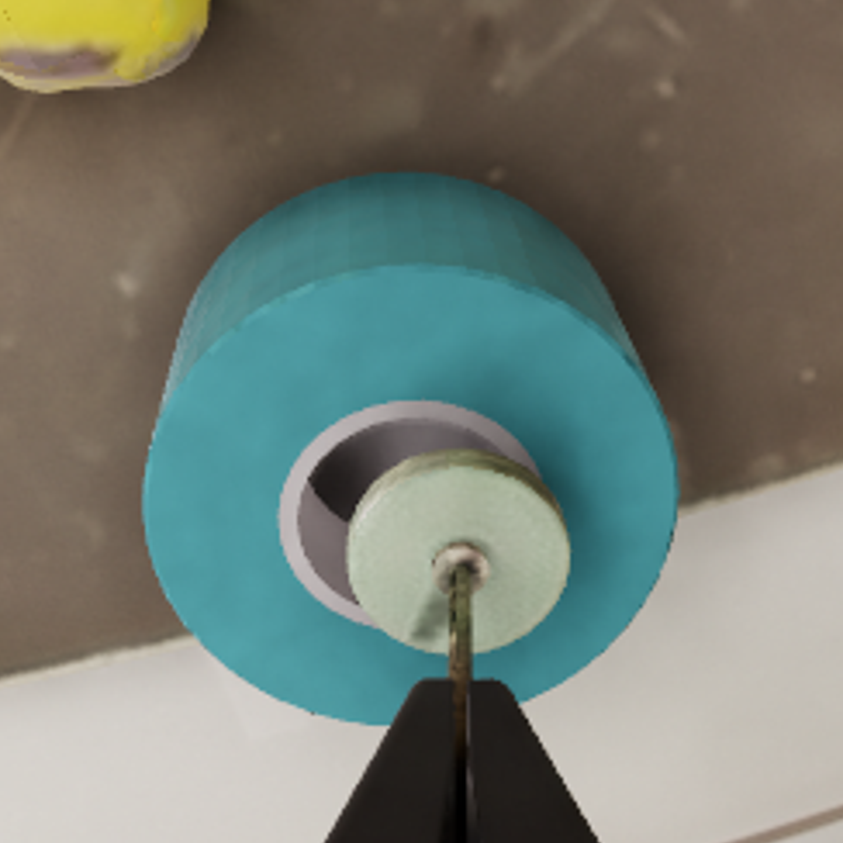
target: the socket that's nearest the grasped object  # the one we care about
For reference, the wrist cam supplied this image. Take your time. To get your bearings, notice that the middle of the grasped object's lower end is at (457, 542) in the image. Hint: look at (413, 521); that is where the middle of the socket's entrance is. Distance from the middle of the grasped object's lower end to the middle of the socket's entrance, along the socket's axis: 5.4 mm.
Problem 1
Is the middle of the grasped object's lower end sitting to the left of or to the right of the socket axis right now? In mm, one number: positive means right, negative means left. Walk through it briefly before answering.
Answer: Leading end at (457, 542), socket at (413, 521)
Gap along the axis ≈ 5.4 mm
Pushed straight in, it lands at (453, 515)
Its miss has a component of 40.2 px right
Scale that way ≈ 9.23 px/mm
Offset = 40.2 / 9.23 = 4.4 mm
So: 4.4
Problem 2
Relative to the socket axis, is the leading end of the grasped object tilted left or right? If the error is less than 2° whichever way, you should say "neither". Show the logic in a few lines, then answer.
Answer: Leading end at (457, 542)
20 mm back along its center line: (468, 652)
If it were straight, that would be at (474, 656)
The difference has a component of 5.3 px left
At about 10.82 px/mm, that's 5.3 / 10.82 = 0.5 mm
Its back end leans asin(0.5 / 20) = 1° that way, so its leading end points right
So: neither
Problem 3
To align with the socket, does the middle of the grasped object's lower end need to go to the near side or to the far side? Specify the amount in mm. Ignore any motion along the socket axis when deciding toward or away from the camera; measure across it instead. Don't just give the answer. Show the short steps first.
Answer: Leading end at (457, 542), socket at (413, 521)
Gap along the axis ≈ 5.4 mm
Pushed straight in, it lands at (453, 515)
Its miss has a component of 1.3 px to the near side
Scale that way ≈ 7.88 px/mm
Offset = 1.3 / 7.88 = 0.2 mm
So: 0.2 mm to the far side
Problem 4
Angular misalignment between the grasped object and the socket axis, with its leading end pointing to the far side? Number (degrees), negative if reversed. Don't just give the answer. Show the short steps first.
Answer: Leading end at (457, 542)
20 mm back along its center line: (468, 652)
If it were straight, that would be at (474, 656)
The difference has a component of 4.6 px to the near side
At about 8.57 px/mm, that's 4.6 / 8.57 = 0.5 mm
Its back end leans asin(0.5 / 20) = 1° that way, so its leading end points to the far side
So: 1
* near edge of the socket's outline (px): (400, 418)
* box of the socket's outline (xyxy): [297, 417, 528, 617]
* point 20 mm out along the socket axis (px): (424, 629)
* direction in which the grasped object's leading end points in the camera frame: [-0.06, -0.42, 0.90]
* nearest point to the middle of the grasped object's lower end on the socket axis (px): (416, 548)
